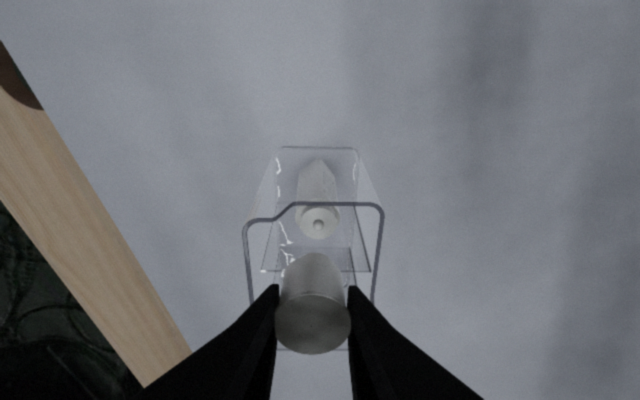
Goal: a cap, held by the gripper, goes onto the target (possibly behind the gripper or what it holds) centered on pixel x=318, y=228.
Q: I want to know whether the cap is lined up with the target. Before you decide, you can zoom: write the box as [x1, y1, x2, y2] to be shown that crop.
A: [240, 190, 430, 380]
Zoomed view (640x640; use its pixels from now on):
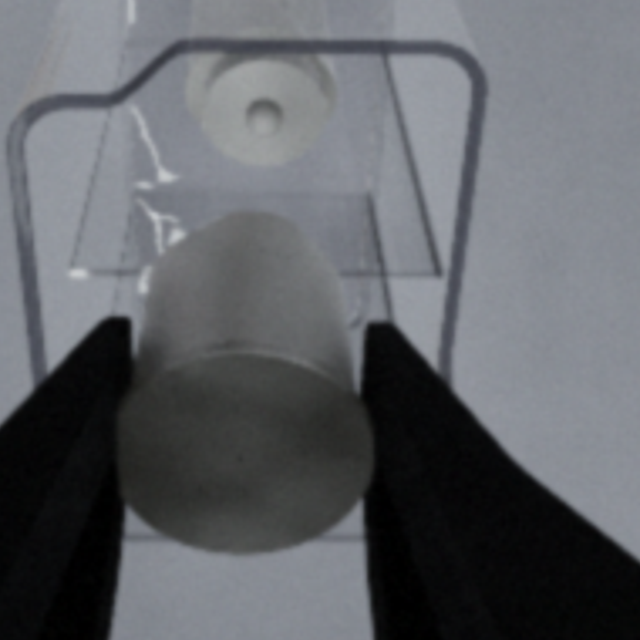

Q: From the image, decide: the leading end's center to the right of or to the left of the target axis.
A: left

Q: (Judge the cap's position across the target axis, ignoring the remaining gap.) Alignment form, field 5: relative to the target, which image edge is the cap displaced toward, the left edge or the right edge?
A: Left edge

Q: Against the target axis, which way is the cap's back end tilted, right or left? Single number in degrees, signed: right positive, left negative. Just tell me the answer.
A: -0.3

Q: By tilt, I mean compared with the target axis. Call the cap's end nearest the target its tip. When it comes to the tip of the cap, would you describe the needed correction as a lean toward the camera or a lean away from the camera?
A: Toward

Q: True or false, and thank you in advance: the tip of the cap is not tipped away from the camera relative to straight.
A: False

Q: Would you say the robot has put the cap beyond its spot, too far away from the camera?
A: Yes

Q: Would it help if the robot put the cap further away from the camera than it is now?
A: No

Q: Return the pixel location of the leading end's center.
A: [245, 294]

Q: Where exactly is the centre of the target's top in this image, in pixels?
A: [264, 128]

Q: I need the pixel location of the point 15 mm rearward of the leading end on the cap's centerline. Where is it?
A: [243, 380]

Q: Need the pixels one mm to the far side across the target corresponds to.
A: 5.7

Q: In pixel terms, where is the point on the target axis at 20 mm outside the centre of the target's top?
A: [265, 208]

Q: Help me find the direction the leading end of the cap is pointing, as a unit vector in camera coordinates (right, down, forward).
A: [-0.01, -0.39, 0.92]

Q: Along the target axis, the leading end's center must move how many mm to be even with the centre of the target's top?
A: 33.1 mm

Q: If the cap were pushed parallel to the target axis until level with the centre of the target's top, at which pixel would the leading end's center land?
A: [247, 146]
